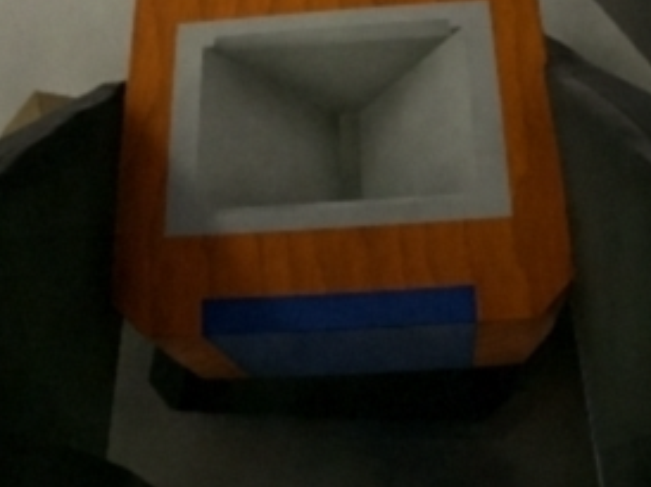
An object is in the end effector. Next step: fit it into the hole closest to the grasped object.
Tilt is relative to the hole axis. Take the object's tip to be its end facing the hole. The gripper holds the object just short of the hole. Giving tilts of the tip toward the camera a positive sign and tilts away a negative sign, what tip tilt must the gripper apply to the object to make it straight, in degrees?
+12.3°

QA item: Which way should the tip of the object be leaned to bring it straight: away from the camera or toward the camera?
The tip should be leaned 12.3° toward the camera.

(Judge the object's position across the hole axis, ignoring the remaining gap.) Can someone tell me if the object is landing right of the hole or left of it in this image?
It's landing right of it.

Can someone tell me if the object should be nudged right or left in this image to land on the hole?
It should be nudged left.

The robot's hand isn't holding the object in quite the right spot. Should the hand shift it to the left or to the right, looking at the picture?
It should shift it to the left.

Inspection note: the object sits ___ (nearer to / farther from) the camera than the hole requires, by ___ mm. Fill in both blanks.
Farther from, 3 mm

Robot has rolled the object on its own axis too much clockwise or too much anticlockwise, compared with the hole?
anticlockwise

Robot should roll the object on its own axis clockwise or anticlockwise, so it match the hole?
clockwise

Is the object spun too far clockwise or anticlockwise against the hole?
anticlockwise
